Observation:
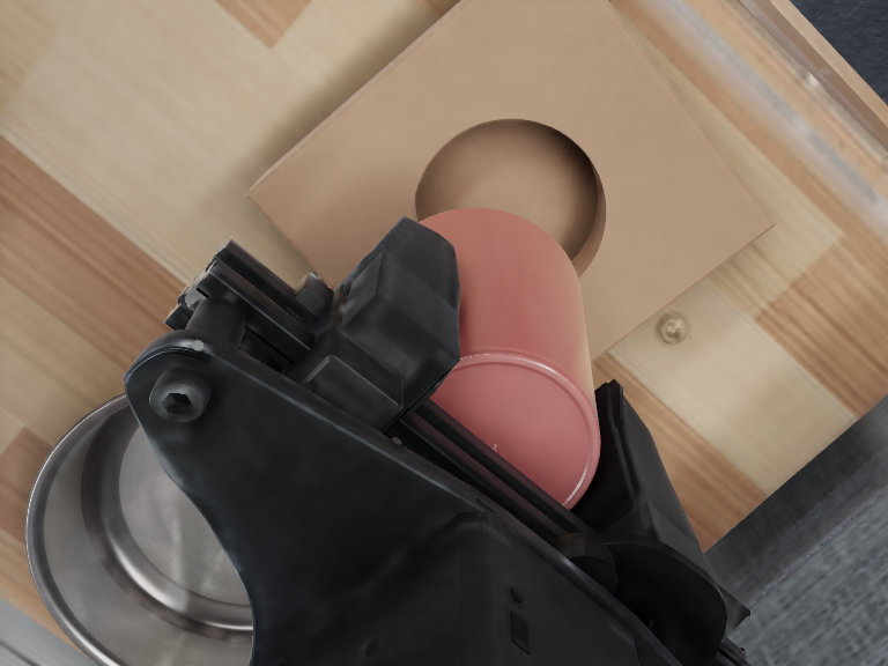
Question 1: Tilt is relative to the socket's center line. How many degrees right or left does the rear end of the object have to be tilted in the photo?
2° left.
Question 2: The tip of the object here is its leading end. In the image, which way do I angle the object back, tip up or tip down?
Tip down
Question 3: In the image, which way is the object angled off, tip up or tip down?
Tip up
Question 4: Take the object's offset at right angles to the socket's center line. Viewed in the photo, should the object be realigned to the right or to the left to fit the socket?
Right
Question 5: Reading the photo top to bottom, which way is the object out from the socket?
Toward the bottom
